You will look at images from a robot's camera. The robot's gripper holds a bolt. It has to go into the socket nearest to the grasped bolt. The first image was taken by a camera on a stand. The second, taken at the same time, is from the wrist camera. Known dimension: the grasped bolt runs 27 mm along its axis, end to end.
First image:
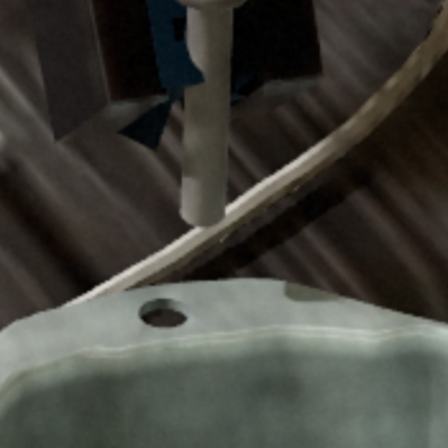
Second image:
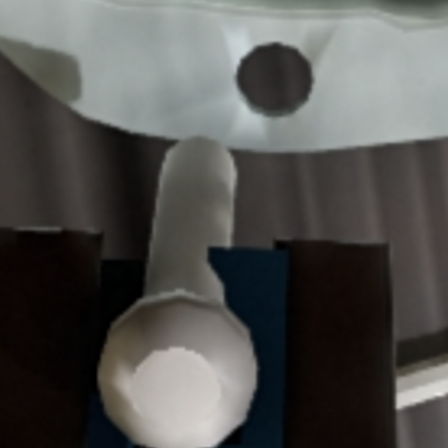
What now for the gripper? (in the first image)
Move the bolt 3 mm left and 3 mm closer to the camera. Then guide it straight in.
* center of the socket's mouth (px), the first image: (164, 313)
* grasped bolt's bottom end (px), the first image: (202, 219)
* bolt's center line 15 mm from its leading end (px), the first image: (207, 81)
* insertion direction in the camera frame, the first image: [0.01, 0.81, 0.58]
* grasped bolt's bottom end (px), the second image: (198, 167)
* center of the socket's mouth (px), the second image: (274, 80)
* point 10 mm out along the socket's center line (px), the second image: (274, 141)
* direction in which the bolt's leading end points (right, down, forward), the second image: [0.01, -0.16, 0.99]
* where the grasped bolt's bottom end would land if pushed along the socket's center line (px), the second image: (202, 115)
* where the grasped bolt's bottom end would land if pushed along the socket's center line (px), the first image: (201, 291)

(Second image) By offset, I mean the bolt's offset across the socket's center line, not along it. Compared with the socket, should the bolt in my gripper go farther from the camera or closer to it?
It should go closer to the camera.
